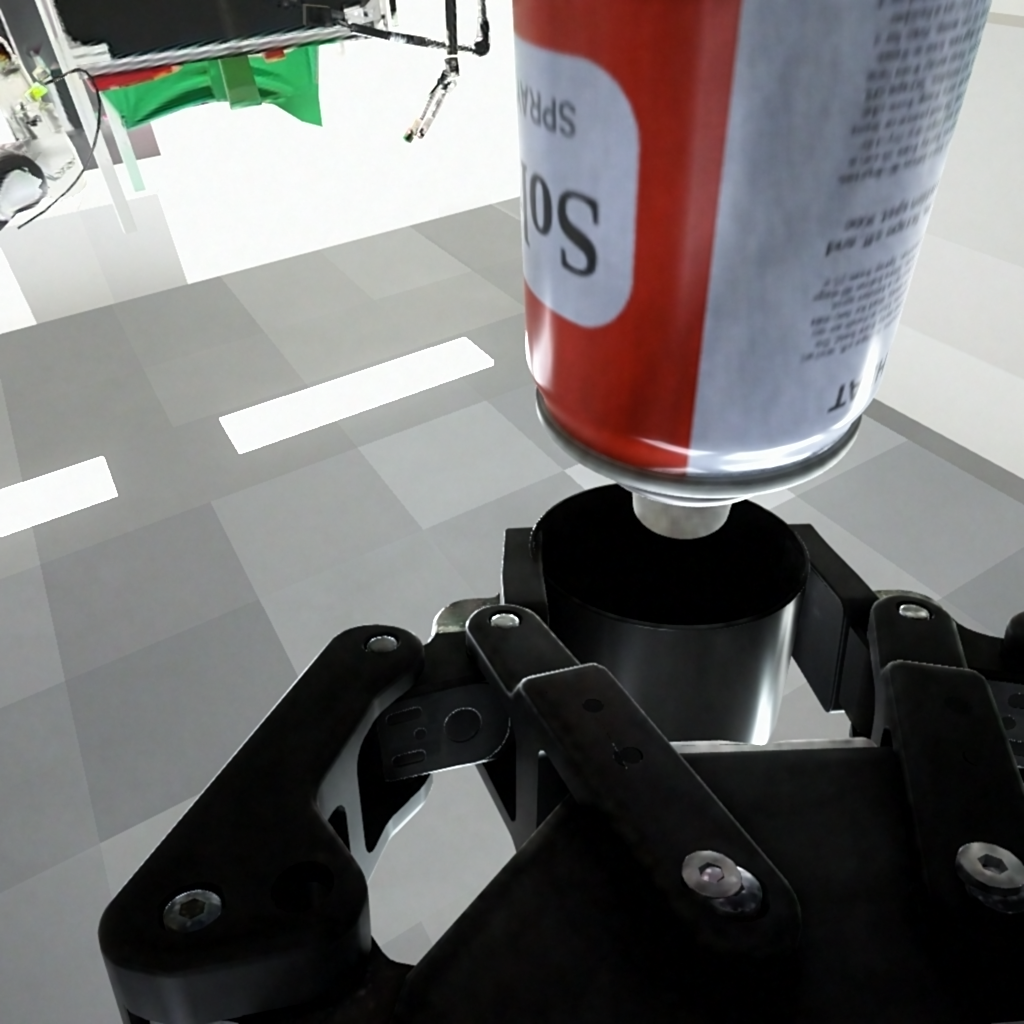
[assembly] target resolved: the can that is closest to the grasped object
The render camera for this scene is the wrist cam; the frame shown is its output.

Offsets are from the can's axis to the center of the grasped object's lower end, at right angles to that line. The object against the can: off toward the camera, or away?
away
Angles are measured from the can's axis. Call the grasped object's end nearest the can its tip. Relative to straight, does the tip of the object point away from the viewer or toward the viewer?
away
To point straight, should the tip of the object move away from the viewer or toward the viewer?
toward
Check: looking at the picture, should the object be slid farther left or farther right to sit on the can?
Farther right
